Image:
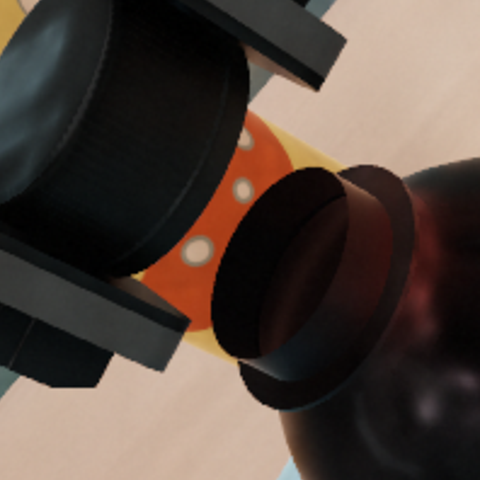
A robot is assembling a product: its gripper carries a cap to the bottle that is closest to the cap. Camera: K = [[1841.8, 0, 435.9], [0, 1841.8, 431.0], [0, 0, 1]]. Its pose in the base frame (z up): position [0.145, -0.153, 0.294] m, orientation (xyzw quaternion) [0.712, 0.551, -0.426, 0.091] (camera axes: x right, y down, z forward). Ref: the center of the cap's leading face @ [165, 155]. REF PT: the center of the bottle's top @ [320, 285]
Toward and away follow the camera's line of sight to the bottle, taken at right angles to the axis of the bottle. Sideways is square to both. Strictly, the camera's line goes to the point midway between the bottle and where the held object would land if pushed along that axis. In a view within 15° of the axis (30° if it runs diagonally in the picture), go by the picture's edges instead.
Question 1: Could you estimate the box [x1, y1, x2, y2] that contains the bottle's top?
[234, 163, 413, 409]
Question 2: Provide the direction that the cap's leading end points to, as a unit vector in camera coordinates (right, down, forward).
[0.72, 0.36, 0.60]
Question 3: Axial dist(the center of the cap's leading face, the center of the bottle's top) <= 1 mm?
No
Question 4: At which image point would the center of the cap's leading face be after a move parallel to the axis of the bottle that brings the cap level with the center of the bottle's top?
[321, 239]
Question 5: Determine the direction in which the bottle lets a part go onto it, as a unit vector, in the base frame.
[0.00, 0.00, -1.00]
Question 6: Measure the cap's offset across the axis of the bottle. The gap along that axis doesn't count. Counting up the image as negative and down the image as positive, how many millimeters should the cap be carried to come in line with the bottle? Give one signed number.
+5 mm
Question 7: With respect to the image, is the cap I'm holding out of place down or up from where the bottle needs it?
up
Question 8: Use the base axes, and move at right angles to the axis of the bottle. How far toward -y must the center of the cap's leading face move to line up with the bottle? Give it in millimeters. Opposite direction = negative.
0
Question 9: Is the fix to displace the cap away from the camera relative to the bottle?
No
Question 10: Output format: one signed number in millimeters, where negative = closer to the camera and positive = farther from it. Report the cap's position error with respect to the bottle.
5
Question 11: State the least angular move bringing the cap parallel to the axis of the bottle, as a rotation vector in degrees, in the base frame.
[-1, 1, 0]
